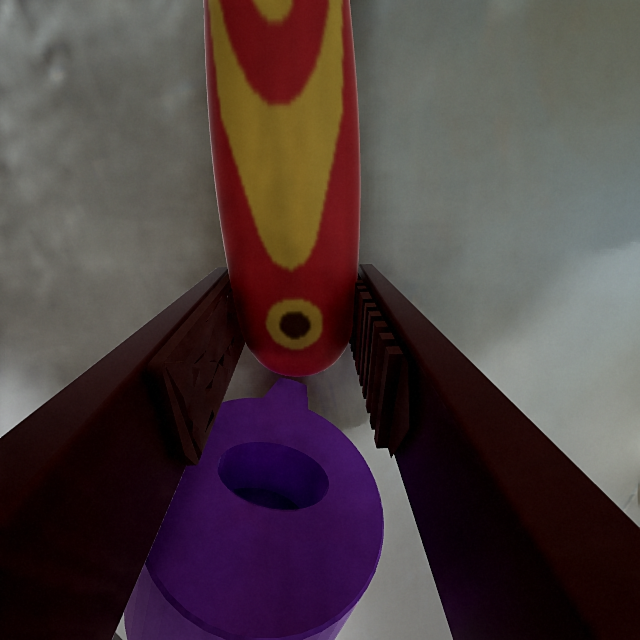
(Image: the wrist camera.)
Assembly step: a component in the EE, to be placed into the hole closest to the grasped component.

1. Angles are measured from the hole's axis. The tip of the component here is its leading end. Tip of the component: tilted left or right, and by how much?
Right by 19°
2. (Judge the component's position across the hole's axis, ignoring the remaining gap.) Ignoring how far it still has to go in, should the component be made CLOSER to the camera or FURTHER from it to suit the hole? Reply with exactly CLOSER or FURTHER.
CLOSER
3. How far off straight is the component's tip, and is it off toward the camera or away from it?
5°, away from the camera
